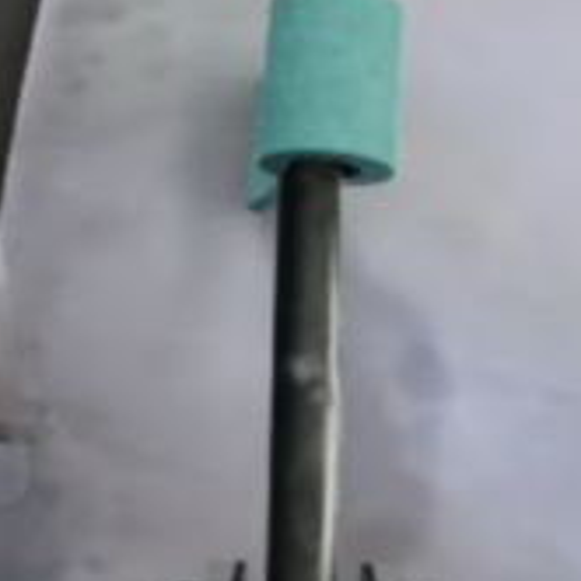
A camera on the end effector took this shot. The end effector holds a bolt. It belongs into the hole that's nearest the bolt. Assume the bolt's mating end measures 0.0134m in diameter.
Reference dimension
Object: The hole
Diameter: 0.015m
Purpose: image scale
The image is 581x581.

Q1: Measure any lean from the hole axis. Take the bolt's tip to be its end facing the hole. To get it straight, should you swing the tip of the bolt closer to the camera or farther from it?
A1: closer
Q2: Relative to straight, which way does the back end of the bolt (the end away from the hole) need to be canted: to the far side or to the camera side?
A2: Far side
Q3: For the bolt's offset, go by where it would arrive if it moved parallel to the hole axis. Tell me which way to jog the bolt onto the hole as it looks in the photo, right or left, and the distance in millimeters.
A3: Right, 4 millimeters
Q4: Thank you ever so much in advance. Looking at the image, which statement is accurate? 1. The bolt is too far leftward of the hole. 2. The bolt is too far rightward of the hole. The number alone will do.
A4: 1
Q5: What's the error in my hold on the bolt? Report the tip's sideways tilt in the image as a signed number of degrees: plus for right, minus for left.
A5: -3°
